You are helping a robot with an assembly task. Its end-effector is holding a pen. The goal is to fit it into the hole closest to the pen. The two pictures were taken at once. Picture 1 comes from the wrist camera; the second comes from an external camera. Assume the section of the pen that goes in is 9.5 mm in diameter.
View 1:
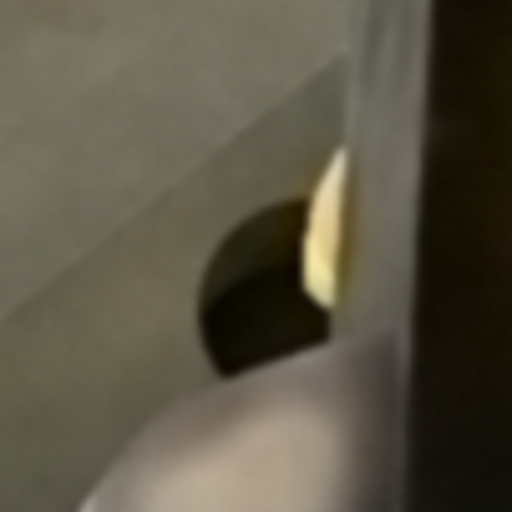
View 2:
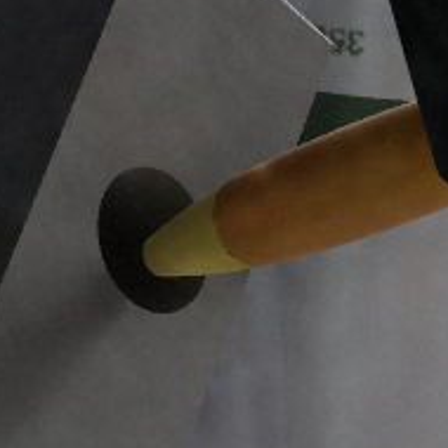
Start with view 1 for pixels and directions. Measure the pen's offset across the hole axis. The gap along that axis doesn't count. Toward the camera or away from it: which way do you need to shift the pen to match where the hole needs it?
Toward
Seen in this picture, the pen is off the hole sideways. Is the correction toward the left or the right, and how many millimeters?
Toward the left, 1 mm
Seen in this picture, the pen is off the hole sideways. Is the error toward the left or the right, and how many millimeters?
Toward the right, 1 mm
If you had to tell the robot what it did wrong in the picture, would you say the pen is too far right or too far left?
I'd say it's too far right.
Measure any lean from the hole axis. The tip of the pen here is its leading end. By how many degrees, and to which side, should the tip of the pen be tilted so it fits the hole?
7° to the right
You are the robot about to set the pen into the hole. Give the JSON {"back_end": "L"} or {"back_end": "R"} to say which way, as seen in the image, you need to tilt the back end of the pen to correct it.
{"back_end": "L"}
